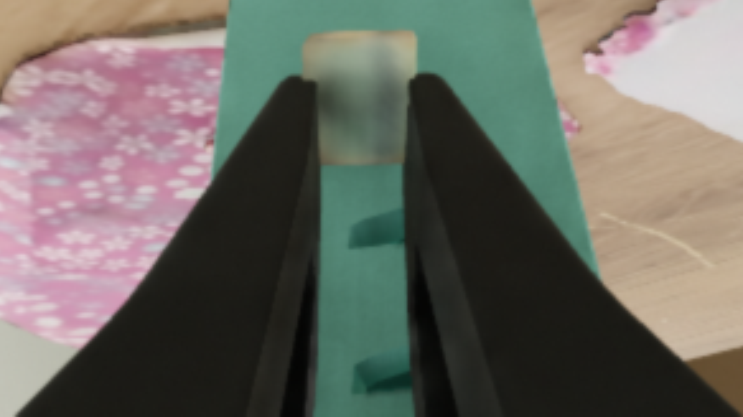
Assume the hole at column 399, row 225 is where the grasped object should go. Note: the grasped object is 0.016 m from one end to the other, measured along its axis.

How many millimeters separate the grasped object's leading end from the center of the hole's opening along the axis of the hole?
35.4 mm
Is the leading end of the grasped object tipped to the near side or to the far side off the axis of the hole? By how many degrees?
near side, 10°
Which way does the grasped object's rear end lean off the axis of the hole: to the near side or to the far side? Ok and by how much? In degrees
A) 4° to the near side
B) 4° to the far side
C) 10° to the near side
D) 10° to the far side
D
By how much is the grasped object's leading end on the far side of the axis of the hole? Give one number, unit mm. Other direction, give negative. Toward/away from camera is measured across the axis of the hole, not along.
-9.5
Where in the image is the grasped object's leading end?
(359, 160)
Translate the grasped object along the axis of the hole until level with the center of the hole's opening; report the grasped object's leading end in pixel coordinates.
(404, 297)
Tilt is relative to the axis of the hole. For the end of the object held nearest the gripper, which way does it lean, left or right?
right
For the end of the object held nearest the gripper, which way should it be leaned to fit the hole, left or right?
left
